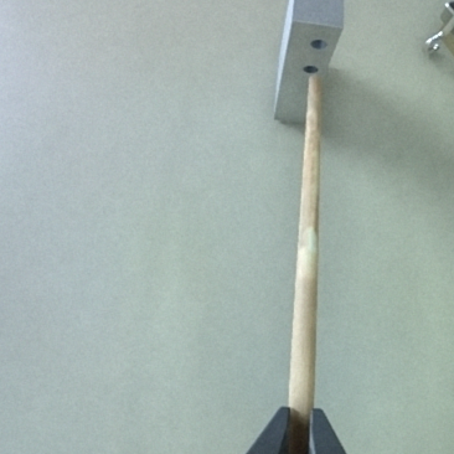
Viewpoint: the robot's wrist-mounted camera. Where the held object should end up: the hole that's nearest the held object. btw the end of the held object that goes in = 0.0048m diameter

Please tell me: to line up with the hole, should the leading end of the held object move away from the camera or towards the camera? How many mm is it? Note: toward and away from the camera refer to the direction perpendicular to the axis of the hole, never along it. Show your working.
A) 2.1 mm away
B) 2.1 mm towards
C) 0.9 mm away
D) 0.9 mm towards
Leading end at (315, 78), hole at (310, 69)
Gap along the axis ≈ 5.3 mm
Pushed straight in, it lands at (315, 66)
Its miss has a component of 3.0 px towards the camera
Scale that way ≈ 1.44 px/mm
Offset = 3.0 / 1.44 = 2.1 mm
=> A
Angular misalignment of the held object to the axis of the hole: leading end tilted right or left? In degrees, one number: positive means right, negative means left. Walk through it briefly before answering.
Leading end at (315, 78)
50 mm back along its center line: (310, 201)
If it were straight, that would be at (308, 206)
The difference has a component of 2.0 px right
At about 3.12 px/mm, that's 2.0 / 3.12 = 0.6 mm
Its rear end leans asin(0.6 / 50) = 1° that way, so its leading end points left
=> -1
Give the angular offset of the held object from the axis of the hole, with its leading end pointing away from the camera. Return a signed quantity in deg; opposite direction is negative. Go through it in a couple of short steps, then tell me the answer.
If it were straight, the held object would be seen about 57° from end-on
It's seen about 51° from end-on
Its rear end leans 57 - 51 = 6° towards the camera, so its leading end points away from the camera
=> 6
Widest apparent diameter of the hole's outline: 15 px
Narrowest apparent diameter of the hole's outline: 8 px
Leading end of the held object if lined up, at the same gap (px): (309, 80)
